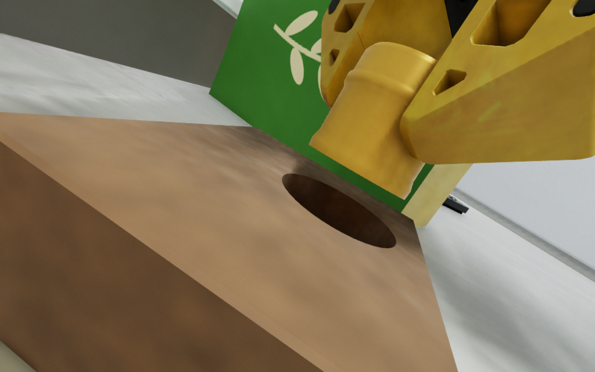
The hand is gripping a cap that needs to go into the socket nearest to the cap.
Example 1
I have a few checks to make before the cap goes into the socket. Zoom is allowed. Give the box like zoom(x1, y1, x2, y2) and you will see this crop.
zoom(220, 30, 500, 310)
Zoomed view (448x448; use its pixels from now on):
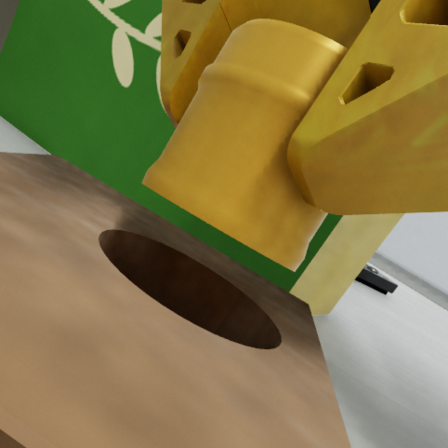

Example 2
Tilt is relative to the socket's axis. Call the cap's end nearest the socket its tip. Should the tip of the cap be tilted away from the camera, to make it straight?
Yes

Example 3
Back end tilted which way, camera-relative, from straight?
Away from the camera.

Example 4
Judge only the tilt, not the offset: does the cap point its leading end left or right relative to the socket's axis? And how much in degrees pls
0°

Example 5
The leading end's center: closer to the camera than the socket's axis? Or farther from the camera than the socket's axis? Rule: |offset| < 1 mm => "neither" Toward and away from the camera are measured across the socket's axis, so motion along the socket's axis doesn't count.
farther

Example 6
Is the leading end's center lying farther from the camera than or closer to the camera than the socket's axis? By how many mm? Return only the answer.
farther, 9 mm
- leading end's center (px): [216, 226]
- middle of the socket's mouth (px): [190, 283]
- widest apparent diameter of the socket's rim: 211 px
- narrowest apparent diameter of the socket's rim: 56 px
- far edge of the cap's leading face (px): [217, 225]
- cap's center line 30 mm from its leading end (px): [301, 85]
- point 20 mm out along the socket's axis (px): [248, 186]
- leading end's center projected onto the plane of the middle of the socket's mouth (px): [190, 269]
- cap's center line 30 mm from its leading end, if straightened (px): [303, 81]
